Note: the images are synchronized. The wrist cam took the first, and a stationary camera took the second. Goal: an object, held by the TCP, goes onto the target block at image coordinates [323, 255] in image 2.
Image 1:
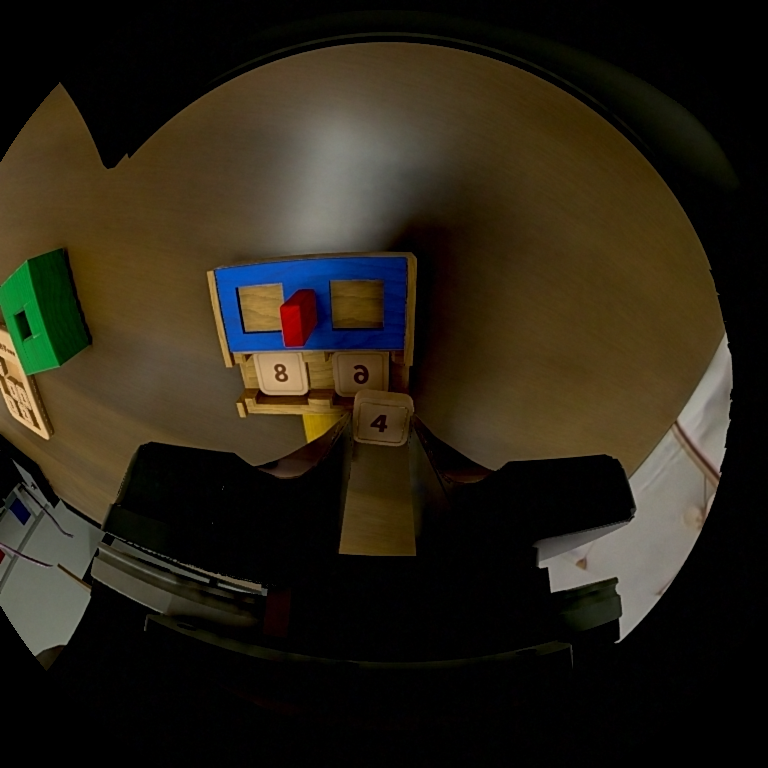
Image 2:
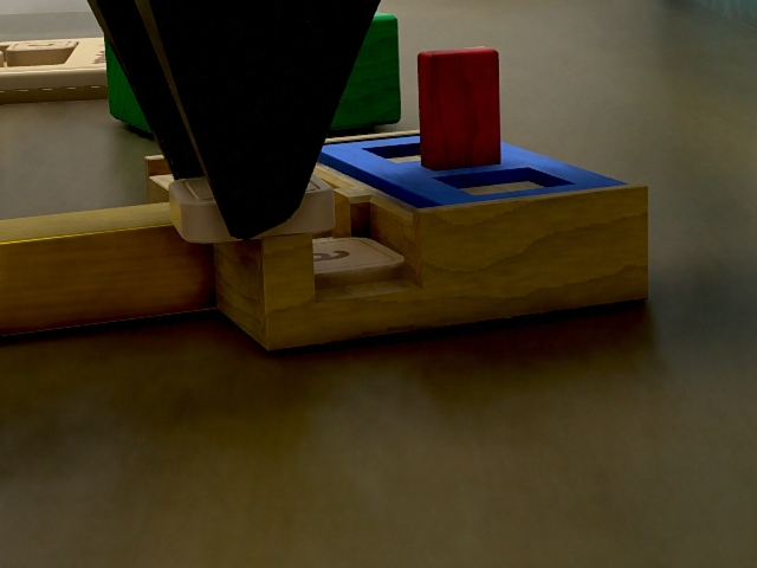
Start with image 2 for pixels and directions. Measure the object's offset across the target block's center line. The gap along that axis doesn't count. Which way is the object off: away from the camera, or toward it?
toward
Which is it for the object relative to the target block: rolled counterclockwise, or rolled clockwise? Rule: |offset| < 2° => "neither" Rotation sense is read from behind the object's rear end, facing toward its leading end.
clockwise
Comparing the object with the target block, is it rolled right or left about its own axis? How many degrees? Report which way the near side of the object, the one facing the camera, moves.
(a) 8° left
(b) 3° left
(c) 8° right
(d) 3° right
a
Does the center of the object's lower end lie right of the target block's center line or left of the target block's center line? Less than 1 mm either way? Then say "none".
left
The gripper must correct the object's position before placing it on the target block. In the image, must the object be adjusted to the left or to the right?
To the right
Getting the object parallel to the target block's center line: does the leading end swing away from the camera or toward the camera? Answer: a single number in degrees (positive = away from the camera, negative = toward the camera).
1
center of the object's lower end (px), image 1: (381, 414)
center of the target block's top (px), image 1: (360, 374)
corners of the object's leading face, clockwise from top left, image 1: (356, 387), (414, 394), (404, 438), (351, 432)
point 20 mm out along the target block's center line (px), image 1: (357, 396)
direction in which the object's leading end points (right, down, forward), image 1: [0.01, -0.52, 0.86]
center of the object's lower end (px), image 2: (251, 224)
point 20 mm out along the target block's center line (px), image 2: (318, 154)
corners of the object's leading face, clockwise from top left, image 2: (167, 217), (311, 205), (341, 231), (185, 245)
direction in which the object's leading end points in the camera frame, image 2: [0.04, 0.97, 0.23]
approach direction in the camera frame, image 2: [0.04, 0.97, 0.24]
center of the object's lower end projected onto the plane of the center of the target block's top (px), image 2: (254, 277)
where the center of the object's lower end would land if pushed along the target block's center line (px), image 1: (381, 402)
